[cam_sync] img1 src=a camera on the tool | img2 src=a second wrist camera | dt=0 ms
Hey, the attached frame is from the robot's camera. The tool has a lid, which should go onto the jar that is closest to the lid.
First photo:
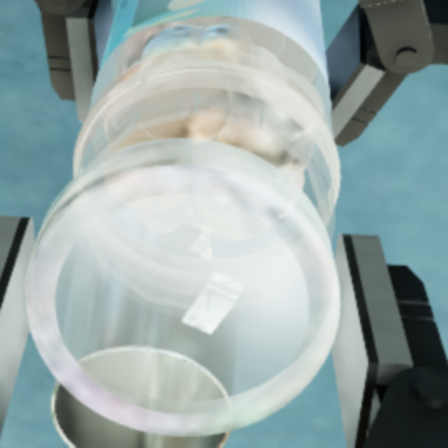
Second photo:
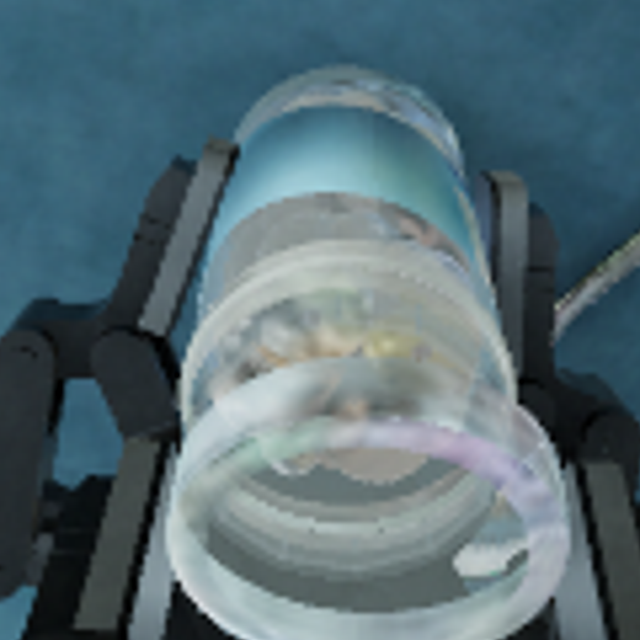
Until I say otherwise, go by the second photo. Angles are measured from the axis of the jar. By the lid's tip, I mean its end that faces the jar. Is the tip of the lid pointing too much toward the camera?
Yes
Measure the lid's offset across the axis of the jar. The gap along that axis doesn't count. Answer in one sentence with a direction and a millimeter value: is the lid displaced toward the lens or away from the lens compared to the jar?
It is displaced 2.8 mm toward the lens.
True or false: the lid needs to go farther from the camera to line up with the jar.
True
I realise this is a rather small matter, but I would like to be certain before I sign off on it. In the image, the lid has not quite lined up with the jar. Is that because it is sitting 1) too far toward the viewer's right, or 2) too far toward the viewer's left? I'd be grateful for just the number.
1
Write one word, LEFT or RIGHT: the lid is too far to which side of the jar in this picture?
RIGHT
